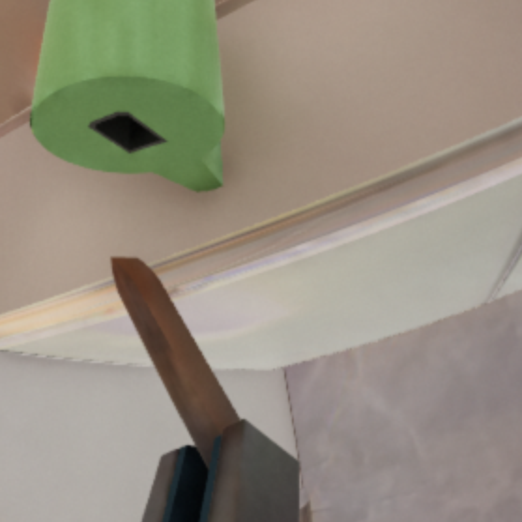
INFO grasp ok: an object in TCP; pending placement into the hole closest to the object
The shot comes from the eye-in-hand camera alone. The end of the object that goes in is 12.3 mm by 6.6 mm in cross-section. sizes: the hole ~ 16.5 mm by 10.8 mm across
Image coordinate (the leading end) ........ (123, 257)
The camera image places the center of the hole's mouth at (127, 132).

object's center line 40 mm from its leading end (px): (203, 407)
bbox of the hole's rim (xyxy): [95, 115, 160, 149]
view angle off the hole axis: 60°
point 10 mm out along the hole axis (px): (126, 166)
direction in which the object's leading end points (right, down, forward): [-0.46, -0.81, 0.36]
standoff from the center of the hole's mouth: 33.9 mm
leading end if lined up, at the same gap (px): (123, 257)
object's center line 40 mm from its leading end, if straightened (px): (121, 426)
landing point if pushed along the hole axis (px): (127, 133)
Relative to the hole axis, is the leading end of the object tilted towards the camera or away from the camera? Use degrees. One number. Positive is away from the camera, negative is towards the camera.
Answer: +5
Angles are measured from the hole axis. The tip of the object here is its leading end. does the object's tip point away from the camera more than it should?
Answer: yes
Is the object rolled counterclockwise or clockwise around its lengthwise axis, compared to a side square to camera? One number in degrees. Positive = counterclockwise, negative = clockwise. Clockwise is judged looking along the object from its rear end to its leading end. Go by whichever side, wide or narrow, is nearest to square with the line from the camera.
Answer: +30
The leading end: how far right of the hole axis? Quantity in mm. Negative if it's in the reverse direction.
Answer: 0.0
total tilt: 28°
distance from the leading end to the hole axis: 0.1 mm
